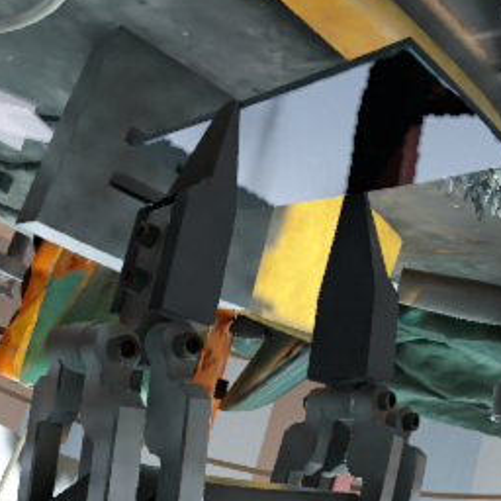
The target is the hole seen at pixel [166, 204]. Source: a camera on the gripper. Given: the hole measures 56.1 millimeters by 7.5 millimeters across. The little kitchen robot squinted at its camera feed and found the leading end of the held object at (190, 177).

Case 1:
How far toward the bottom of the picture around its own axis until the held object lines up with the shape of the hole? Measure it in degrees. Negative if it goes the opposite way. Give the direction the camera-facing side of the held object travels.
+1.5
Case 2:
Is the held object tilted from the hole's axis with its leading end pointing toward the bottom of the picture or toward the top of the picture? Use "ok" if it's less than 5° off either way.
ok
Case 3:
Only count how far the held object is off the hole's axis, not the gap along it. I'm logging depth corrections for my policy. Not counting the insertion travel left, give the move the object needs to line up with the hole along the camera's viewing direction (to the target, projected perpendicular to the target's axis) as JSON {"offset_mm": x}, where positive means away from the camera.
{"offset_mm": 12}
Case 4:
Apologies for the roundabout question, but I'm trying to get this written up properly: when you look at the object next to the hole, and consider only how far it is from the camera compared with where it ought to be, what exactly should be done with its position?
Move it farther from the camera
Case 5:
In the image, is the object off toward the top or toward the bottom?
Top
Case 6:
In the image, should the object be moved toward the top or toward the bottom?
Bottom
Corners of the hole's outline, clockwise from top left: (114, 168), (218, 220), (214, 235), (108, 184)
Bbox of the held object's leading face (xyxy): [131, 140, 243, 210]
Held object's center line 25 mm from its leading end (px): (234, 168)
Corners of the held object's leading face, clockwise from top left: (134, 140), (243, 203), (241, 210), (131, 147)
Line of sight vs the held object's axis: 35.0°
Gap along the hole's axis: 40 mm
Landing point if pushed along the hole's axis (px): (137, 190)
